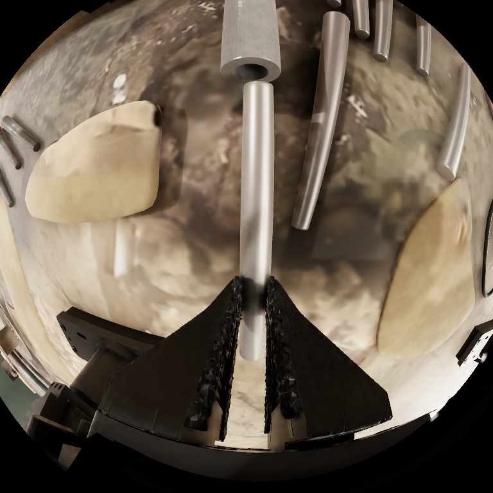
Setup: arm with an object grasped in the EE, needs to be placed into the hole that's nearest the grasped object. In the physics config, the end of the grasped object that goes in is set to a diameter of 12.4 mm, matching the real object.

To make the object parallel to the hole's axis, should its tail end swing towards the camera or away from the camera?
towards
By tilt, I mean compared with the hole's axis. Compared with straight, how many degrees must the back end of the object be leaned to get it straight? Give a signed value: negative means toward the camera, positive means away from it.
-11.0°
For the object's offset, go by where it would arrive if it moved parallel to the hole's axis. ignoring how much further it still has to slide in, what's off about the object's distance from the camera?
it's too close
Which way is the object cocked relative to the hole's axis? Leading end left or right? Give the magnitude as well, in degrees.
right, 0.5°
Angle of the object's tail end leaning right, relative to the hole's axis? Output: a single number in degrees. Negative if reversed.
-0.5
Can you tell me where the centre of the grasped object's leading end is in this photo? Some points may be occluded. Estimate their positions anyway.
[258, 84]
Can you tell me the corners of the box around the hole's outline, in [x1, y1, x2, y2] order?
[233, 63, 268, 80]
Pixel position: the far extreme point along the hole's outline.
[251, 80]
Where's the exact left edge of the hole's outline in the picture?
[232, 73]
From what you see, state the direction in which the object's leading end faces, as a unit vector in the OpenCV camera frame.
[0.00, -0.87, -0.50]
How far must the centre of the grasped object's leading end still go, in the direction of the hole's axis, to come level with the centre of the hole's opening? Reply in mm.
6.8 mm
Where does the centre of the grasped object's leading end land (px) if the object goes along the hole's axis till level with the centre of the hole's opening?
[258, 69]
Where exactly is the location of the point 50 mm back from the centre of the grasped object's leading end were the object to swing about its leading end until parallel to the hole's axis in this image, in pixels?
[258, 218]
